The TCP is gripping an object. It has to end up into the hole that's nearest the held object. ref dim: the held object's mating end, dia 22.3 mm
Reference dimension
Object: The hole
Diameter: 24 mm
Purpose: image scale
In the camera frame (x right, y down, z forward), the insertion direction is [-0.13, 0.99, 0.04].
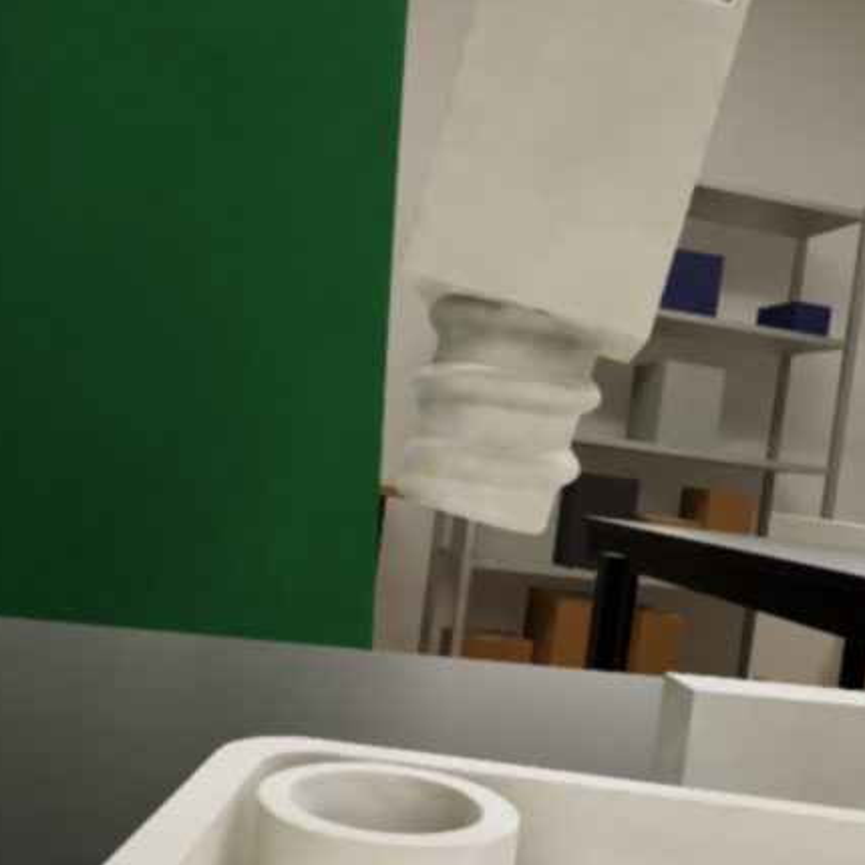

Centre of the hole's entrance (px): [386, 799]
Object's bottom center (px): [468, 514]
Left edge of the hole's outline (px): [289, 787]
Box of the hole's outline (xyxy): [290, 770, 482, 833]
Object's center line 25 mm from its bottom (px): [523, 327]
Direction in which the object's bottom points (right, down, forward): [-0.28, 0.96, 0.06]
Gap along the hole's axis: 36.4 mm
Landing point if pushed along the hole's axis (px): [433, 789]

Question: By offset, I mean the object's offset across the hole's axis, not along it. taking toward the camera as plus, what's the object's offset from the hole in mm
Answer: -6.9 mm

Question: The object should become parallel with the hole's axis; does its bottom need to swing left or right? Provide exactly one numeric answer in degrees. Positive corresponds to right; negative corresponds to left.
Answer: 9

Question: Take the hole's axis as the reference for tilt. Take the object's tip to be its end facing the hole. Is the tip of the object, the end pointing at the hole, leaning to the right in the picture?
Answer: No
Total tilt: 9°
